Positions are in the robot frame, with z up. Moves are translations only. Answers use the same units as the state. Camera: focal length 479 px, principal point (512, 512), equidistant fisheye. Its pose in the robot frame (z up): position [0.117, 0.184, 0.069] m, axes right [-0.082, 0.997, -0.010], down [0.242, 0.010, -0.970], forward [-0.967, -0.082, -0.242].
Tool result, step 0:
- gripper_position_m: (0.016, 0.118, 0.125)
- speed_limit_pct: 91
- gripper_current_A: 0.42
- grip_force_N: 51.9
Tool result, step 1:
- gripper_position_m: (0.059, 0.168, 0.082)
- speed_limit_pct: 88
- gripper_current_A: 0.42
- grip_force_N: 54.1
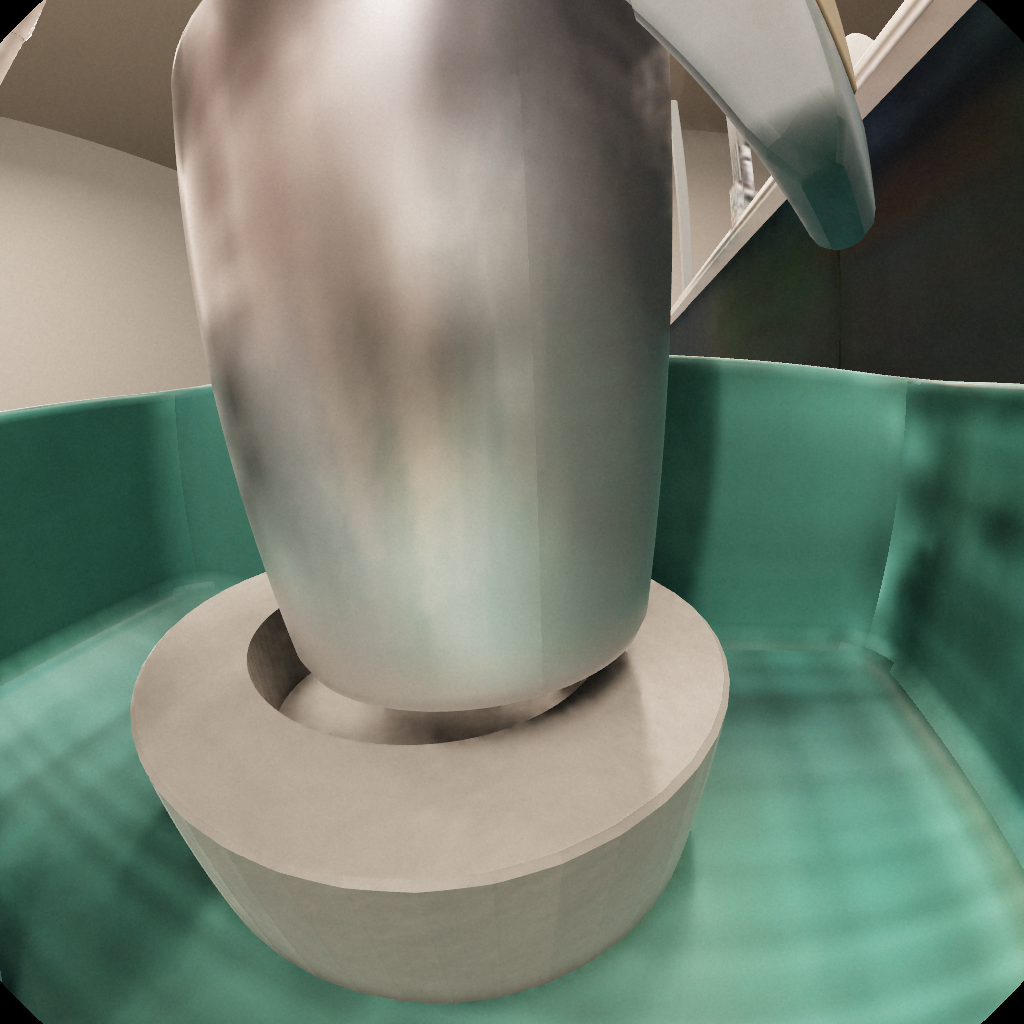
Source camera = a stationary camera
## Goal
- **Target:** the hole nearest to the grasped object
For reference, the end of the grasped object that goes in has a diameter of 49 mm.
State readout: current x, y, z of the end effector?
(0.059, 0.168, 0.082)

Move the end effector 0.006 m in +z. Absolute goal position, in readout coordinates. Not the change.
(0.059, 0.168, 0.088)
